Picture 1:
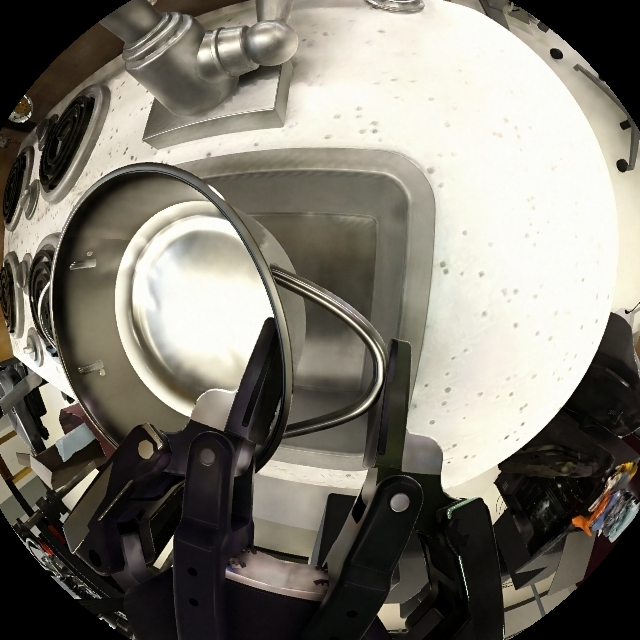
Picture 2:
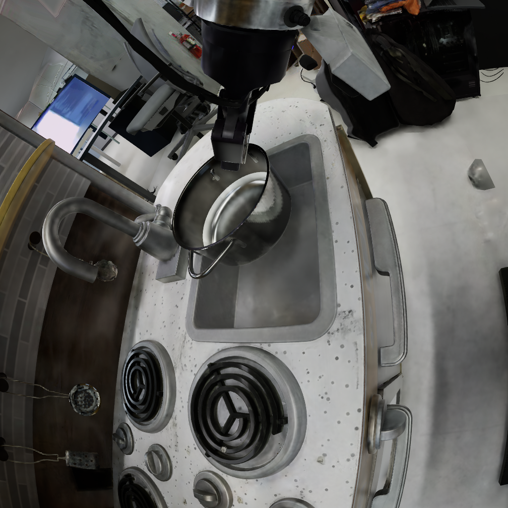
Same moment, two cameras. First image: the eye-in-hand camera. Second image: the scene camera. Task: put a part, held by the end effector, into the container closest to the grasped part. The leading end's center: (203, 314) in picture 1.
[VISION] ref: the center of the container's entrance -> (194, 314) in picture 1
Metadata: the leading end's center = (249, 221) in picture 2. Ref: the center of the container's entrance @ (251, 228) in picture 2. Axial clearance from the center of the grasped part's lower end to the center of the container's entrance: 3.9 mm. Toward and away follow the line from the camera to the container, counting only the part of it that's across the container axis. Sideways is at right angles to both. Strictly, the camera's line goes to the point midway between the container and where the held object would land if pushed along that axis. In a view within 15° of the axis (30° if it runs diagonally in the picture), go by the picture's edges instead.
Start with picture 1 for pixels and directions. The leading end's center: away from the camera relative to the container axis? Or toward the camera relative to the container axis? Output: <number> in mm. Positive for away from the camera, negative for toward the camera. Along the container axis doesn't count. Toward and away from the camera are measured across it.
-9
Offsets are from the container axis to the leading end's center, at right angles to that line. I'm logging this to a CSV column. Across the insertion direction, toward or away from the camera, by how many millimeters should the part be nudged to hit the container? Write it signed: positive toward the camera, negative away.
-9
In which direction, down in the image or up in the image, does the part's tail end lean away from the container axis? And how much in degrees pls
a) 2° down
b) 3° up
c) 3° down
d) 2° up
a
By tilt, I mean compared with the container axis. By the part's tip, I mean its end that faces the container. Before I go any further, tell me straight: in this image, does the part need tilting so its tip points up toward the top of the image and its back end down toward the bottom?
No
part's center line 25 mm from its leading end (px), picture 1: (176, 326)
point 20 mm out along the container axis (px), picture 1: (173, 322)
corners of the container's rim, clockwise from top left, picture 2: (215, 180), (308, 138), (320, 323), (191, 329)
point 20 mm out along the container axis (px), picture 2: (241, 220)
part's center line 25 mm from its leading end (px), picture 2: (236, 210)
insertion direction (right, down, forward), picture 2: [0.58, 0.38, 0.72]
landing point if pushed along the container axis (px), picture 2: (251, 222)
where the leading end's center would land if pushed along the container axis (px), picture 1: (206, 313)
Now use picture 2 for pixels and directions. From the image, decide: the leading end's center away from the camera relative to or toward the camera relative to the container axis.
away
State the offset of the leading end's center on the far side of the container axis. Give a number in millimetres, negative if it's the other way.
7
